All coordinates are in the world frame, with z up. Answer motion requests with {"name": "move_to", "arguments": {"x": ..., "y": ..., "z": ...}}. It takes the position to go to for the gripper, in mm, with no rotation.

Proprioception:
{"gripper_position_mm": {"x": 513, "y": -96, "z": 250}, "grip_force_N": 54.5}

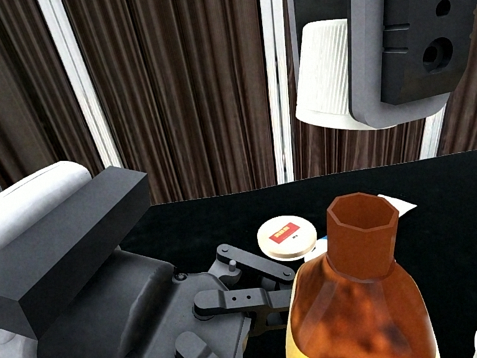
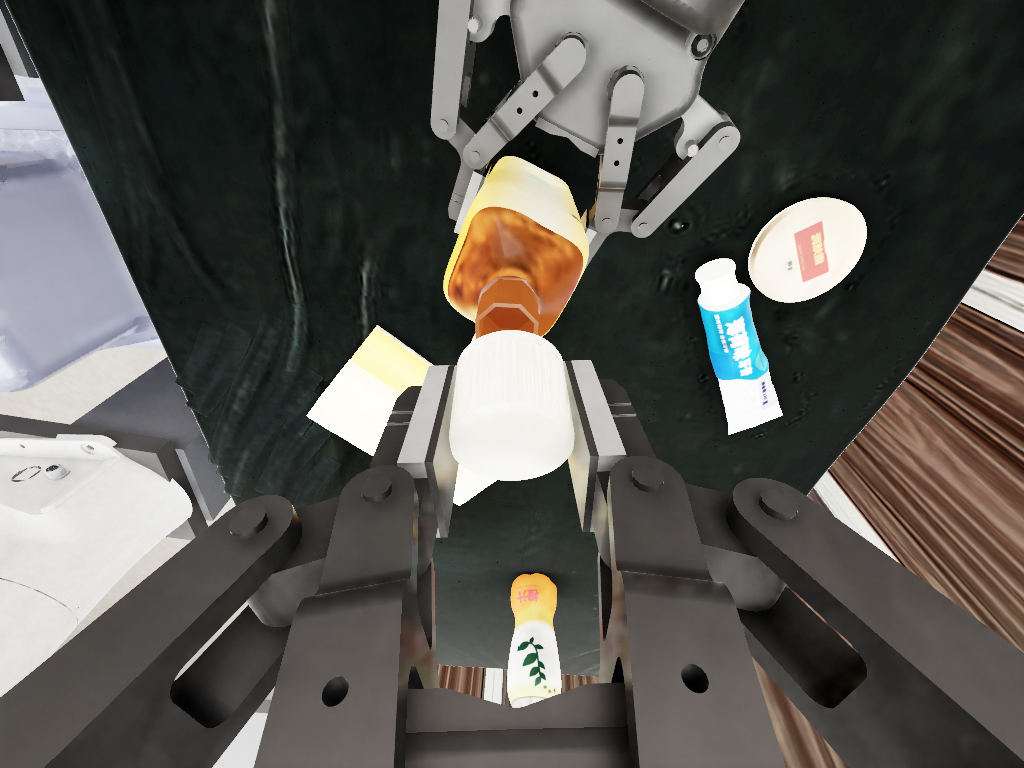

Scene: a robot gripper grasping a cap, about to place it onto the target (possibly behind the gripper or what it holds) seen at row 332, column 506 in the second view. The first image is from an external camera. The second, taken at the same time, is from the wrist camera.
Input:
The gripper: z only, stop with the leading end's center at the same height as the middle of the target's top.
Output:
{"name": "move_to", "arguments": {"x": 513, "y": -96, "z": 216}}
